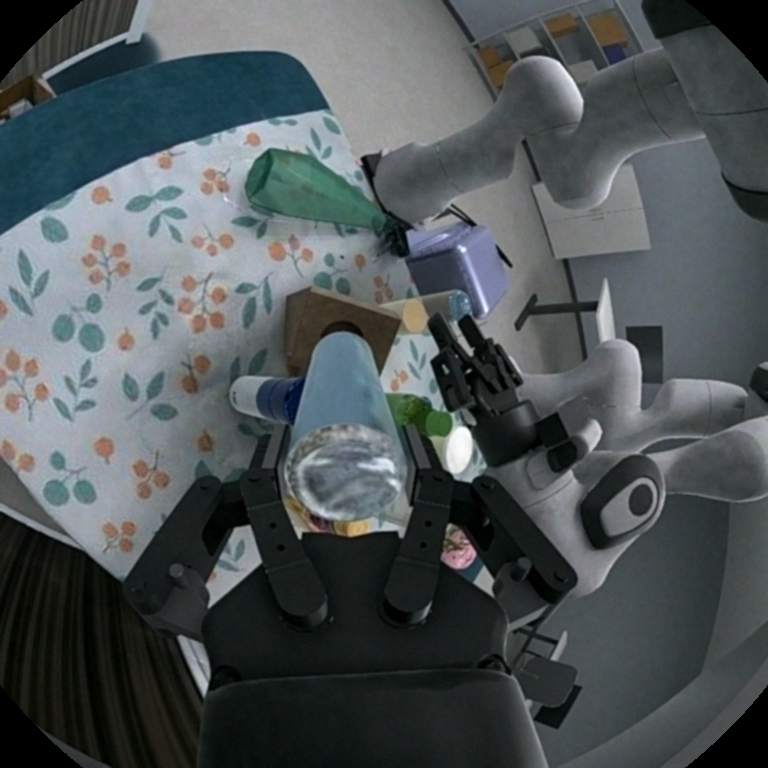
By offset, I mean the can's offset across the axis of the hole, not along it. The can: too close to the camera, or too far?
Too close
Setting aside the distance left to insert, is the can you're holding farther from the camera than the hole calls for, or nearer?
Nearer
